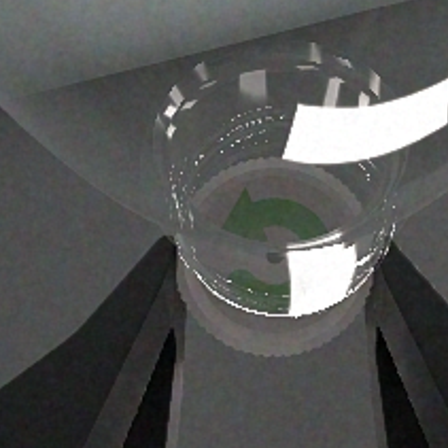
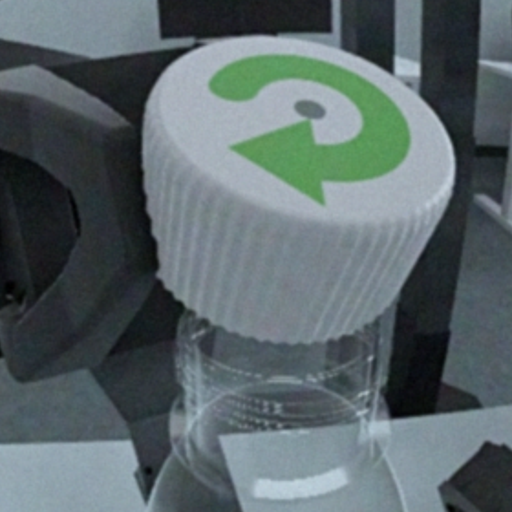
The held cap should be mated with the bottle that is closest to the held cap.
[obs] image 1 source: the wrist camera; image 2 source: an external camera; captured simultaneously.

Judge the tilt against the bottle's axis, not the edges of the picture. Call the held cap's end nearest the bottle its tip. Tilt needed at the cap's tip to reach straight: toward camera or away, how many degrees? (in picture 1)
Away, 27.3°
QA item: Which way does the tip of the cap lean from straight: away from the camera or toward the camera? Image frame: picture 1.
The tip leans 27.3° toward the camera.
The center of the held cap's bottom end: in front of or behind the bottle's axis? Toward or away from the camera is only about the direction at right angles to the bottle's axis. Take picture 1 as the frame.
Behind
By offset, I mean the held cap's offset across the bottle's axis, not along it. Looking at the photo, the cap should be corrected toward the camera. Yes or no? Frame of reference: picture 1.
Yes
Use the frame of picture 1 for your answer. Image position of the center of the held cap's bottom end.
(274, 257)
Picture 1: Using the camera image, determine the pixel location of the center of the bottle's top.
(283, 223)
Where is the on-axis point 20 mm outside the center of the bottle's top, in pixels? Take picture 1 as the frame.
(285, 282)
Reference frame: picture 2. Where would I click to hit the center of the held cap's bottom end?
(276, 227)
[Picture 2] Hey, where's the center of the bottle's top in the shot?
(282, 320)
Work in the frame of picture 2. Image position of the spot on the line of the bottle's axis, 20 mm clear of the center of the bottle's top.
(282, 171)
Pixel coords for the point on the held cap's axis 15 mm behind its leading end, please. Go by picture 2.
(305, 125)
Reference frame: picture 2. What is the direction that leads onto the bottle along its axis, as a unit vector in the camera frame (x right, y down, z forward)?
[0.06, 0.85, 0.52]
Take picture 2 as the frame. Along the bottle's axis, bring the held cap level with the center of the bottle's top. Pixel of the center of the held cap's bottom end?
(276, 328)
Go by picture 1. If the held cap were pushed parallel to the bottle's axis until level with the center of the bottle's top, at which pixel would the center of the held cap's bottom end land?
(271, 213)
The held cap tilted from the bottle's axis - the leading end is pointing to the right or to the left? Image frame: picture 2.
Left
